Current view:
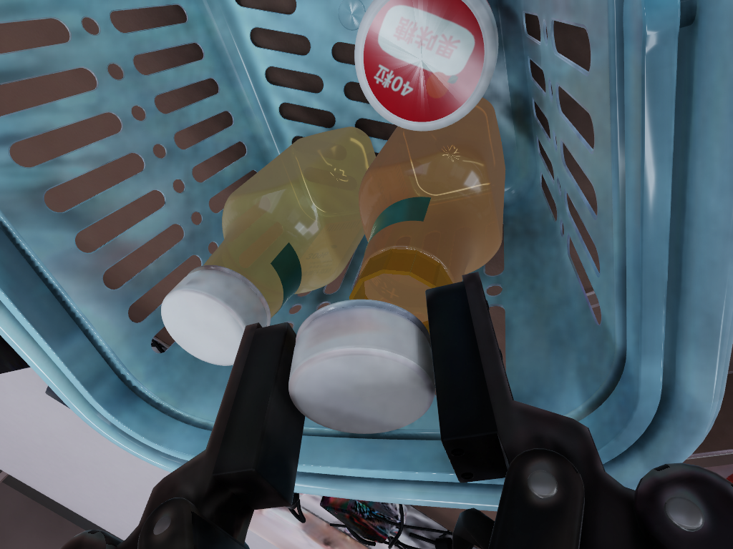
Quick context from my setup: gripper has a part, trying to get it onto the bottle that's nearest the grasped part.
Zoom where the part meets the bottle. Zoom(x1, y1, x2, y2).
zoom(280, 200, 540, 460)
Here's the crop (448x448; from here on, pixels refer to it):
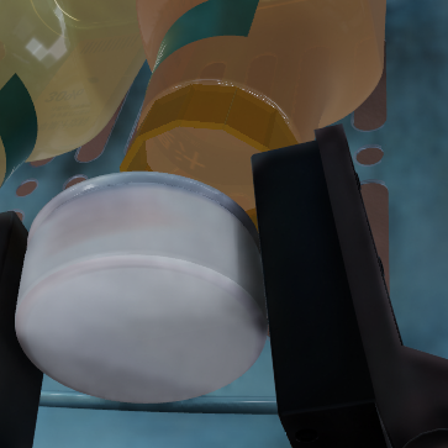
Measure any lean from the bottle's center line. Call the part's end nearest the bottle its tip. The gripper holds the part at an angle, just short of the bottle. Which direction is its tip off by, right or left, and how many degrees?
Left, 15 degrees
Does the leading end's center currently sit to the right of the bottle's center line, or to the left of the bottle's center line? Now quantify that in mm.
Left, 6 mm
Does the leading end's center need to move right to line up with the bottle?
Yes
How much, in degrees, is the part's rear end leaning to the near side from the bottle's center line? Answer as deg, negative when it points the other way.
-2
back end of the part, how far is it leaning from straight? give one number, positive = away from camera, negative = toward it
+2°
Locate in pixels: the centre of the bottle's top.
(203, 193)
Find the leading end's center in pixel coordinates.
(144, 253)
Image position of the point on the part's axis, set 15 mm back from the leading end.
(141, 329)
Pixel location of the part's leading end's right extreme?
(255, 271)
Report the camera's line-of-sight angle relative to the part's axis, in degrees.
50°
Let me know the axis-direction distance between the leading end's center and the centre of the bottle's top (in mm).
18 mm
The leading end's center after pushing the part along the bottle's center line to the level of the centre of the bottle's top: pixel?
(170, 186)
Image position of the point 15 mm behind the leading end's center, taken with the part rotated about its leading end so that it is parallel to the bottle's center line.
(117, 321)
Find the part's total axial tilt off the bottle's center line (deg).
15°
